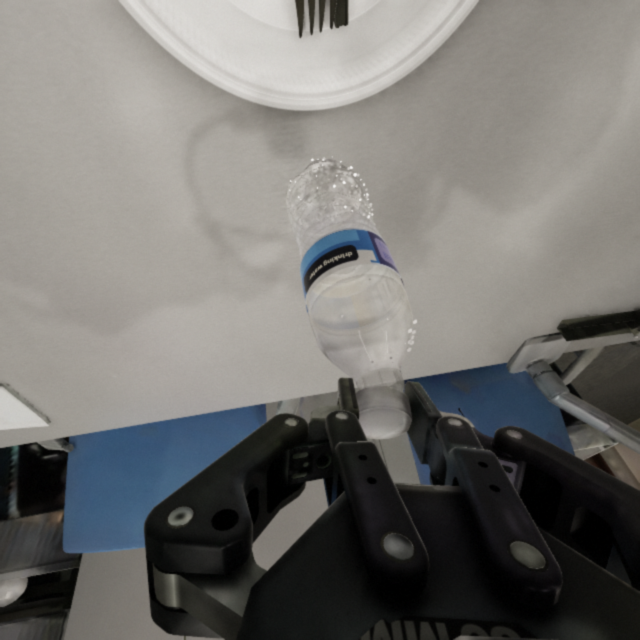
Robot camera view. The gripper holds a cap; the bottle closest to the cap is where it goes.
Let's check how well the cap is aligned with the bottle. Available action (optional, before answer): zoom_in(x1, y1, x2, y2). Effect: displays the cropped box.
zoom_in(330, 350, 440, 460)
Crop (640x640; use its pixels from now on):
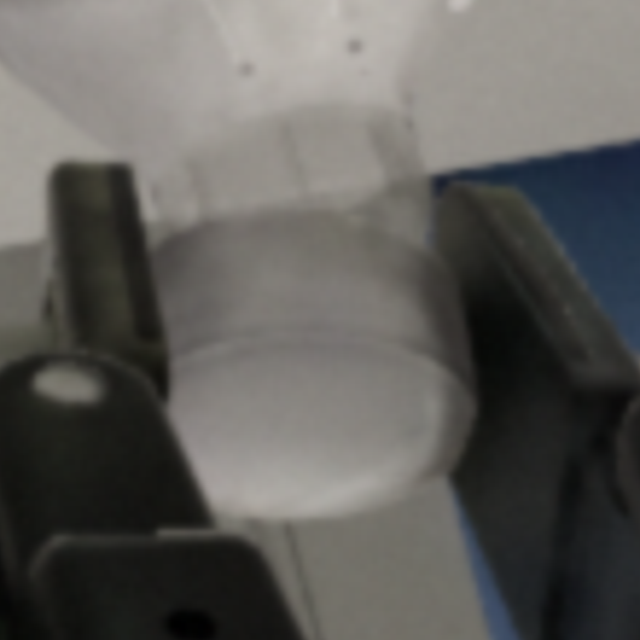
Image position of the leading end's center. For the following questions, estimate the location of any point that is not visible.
(281, 306)
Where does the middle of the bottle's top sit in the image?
(311, 261)
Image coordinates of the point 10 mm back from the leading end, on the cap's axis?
(292, 413)
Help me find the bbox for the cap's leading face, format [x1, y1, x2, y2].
[107, 203, 459, 399]
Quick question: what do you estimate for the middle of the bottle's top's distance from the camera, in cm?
17.7 cm
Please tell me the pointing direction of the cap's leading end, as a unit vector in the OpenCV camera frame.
[0.04, -0.68, 0.73]
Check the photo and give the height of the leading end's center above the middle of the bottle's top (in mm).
5
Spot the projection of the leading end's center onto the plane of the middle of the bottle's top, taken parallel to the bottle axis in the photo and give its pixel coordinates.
(265, 249)
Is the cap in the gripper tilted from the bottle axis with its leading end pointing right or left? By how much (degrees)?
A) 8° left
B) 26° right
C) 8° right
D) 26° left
C
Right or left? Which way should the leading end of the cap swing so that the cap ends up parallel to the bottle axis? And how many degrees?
8° left
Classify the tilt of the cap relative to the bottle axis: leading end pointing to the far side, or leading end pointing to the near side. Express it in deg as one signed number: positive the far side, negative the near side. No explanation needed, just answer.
+12
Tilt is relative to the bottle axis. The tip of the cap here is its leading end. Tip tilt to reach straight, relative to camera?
12° toward the camera.
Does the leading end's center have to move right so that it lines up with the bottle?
Yes
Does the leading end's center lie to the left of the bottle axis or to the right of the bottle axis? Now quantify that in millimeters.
4 mm left
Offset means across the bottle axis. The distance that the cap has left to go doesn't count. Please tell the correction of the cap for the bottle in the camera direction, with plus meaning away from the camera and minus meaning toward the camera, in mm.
+5 mm
